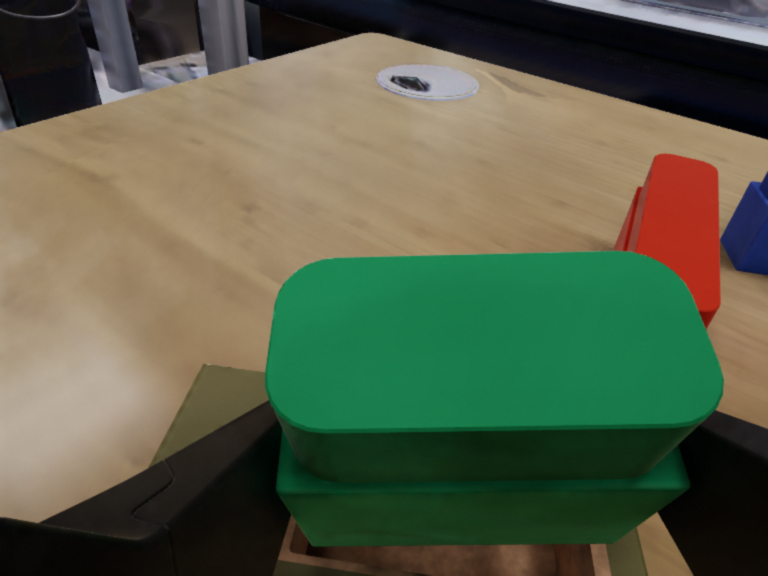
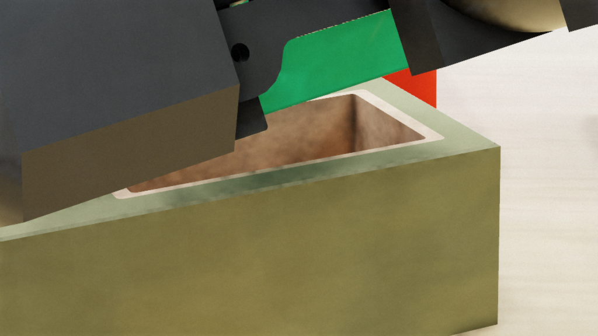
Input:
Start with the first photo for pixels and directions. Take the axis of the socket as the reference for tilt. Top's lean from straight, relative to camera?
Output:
16° toward the camera.
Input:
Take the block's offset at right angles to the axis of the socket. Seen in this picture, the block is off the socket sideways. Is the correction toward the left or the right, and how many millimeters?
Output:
Toward the left, 1 mm
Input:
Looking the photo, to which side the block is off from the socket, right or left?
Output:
Right
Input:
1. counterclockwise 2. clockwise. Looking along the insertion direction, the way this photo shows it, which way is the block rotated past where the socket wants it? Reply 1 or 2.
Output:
1
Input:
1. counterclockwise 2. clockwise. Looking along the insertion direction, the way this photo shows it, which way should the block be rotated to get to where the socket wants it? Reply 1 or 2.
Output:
2
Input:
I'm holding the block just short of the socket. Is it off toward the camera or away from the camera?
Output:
It's off toward the camera.
